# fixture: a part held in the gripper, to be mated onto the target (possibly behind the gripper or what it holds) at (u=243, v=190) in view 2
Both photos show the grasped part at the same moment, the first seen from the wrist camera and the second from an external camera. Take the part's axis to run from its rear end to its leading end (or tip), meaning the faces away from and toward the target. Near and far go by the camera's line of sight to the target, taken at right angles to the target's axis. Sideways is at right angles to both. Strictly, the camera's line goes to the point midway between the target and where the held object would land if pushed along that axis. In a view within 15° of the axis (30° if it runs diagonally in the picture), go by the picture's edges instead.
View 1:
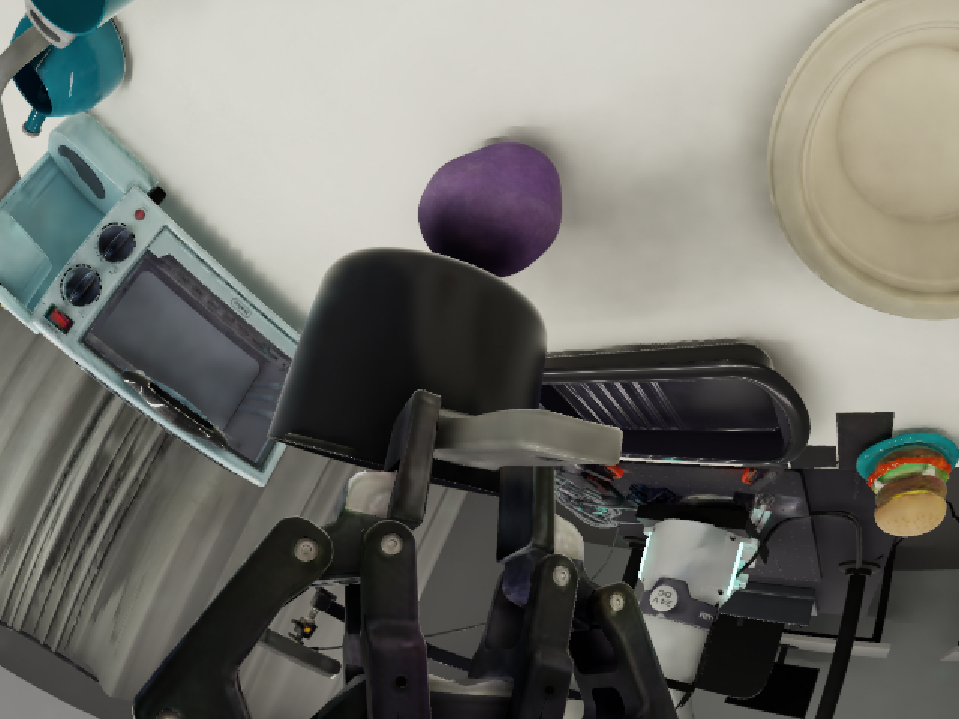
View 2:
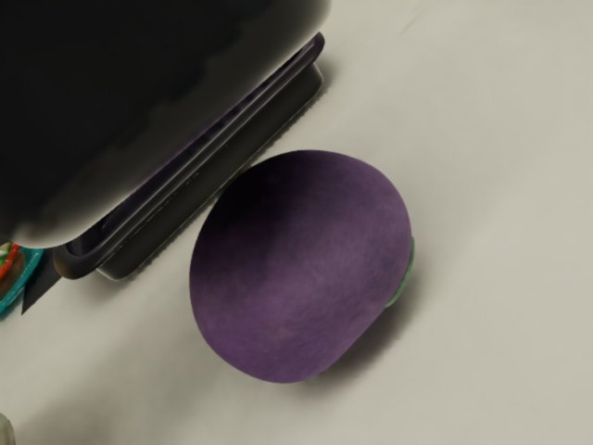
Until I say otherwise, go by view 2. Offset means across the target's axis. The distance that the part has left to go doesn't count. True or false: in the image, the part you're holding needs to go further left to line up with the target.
True

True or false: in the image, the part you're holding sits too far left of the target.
False

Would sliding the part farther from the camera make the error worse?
Yes

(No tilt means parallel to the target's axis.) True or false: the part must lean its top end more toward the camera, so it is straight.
True

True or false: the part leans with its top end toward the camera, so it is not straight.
False
